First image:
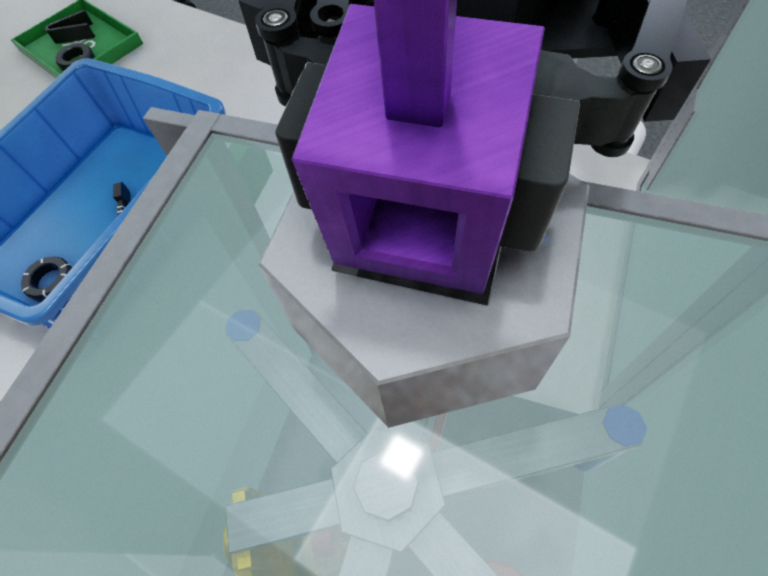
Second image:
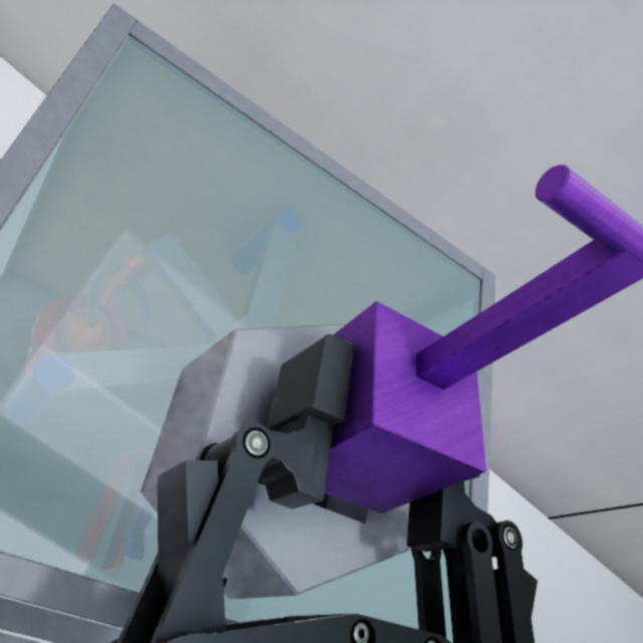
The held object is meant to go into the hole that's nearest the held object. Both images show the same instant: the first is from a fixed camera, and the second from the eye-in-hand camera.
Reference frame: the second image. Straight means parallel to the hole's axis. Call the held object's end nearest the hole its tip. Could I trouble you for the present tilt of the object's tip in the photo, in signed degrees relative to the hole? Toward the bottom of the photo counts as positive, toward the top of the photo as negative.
+6.5°
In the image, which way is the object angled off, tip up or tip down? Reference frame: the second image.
Tip down
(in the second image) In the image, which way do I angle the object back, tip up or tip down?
Tip up
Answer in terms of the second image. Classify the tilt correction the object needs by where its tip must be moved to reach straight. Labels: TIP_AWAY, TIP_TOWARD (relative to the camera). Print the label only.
TIP_AWAY
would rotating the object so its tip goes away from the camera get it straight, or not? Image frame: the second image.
yes
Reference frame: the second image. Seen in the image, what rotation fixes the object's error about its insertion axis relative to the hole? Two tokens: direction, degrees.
clockwise 1.7
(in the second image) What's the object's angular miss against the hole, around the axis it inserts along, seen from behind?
1.7 degrees counterclockwise
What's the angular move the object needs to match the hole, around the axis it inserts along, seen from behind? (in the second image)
1.7 degrees clockwise
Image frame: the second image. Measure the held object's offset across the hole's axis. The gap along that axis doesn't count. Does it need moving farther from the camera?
No.
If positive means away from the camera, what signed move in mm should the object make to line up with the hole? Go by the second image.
-0.8 mm
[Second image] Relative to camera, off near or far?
Far
